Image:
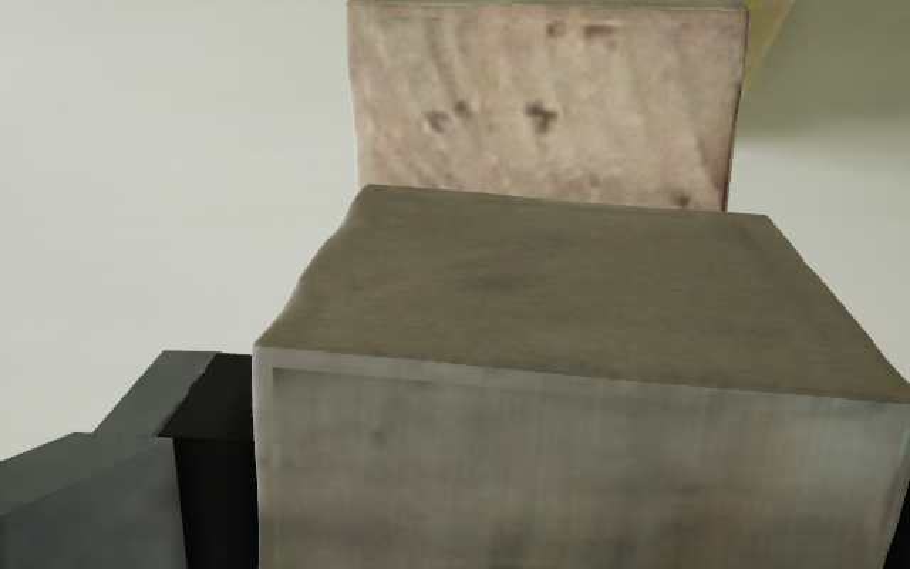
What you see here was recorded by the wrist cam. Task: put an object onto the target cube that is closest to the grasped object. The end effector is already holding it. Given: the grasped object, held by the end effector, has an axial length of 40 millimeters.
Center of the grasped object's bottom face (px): [544, 379]
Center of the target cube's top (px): [534, 198]
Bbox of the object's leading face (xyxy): [354, 181, 768, 554]
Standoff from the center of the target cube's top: 31 mm
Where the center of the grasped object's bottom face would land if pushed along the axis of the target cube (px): [571, 260]

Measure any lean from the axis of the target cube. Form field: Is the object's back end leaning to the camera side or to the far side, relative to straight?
The back end leans 7° to the camera side.

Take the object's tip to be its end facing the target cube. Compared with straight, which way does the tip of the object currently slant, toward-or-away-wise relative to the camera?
Away from the camera

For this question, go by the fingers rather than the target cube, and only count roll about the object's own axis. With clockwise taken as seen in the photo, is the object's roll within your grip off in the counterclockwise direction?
No

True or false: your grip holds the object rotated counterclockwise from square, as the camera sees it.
False

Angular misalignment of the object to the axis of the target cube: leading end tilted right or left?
Left

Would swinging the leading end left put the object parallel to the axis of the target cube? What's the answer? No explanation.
No

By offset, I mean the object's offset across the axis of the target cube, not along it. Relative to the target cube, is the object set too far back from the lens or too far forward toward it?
Too far back from the lens, 7 mm.

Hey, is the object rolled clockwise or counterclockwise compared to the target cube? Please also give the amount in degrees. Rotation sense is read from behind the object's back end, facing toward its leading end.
Clockwise, 4°
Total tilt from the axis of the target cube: 9°
